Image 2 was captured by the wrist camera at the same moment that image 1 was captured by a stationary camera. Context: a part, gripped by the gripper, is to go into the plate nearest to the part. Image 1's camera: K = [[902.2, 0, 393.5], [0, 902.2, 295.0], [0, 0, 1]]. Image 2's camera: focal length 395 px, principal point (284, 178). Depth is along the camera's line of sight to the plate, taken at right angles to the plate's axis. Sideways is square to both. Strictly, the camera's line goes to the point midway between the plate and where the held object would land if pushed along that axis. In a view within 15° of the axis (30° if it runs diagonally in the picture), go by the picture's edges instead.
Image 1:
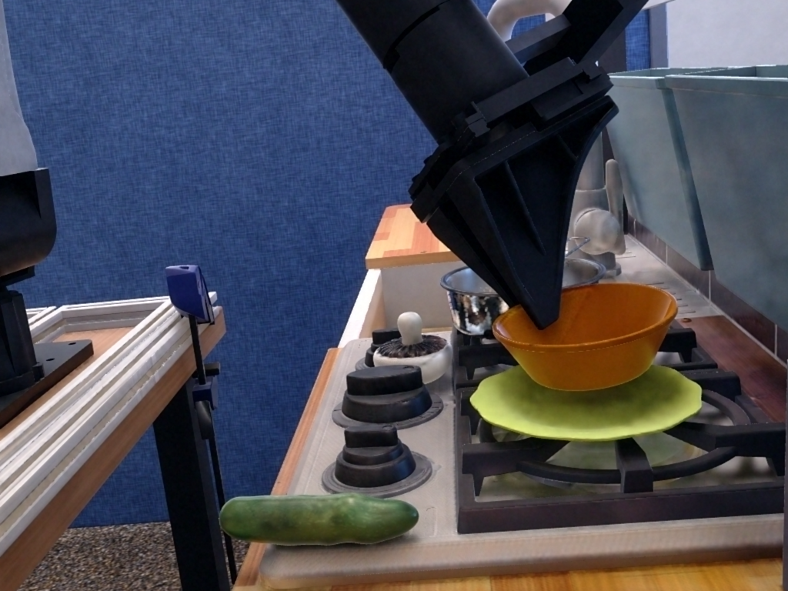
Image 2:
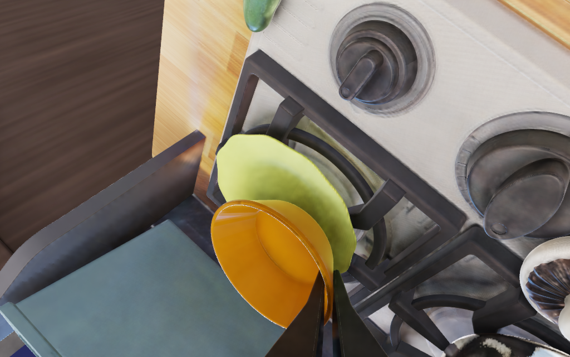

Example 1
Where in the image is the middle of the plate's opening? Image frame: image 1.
(594, 395)

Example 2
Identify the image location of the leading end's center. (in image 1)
(590, 368)

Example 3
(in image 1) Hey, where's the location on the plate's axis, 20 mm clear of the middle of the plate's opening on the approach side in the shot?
(591, 351)

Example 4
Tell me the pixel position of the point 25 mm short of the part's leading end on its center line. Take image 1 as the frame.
(583, 315)

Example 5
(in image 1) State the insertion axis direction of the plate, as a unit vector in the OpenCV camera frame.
[0.10, 0.97, 0.23]

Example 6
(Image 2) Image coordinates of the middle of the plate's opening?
(277, 211)

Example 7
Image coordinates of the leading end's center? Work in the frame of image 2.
(293, 240)

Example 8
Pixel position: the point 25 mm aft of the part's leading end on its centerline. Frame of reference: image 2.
(266, 267)

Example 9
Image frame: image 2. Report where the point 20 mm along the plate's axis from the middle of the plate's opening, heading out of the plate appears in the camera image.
(255, 232)

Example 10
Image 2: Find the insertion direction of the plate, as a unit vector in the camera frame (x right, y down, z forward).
[0.59, -0.52, 0.62]

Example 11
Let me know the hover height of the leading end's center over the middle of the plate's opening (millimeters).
6.3 mm

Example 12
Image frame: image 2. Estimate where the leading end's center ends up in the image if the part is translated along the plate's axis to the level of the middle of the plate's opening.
(300, 234)

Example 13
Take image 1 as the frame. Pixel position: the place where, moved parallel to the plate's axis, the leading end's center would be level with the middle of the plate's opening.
(591, 381)

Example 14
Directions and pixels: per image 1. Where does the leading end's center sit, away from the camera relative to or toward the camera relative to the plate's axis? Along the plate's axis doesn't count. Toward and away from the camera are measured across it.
Away

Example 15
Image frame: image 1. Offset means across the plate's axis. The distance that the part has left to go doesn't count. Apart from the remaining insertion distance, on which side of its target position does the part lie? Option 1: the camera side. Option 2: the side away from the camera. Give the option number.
2

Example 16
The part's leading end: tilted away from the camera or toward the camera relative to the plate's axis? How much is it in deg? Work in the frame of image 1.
Away, 3°

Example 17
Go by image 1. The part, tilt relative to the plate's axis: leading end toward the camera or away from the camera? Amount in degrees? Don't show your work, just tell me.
Away, 3°

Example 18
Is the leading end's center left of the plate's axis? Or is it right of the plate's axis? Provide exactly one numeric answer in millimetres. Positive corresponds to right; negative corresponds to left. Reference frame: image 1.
-0.8

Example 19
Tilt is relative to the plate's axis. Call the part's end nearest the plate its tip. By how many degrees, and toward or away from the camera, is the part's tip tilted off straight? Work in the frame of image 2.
4 degrees, away from the camera.

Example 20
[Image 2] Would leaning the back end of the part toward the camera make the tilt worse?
Yes
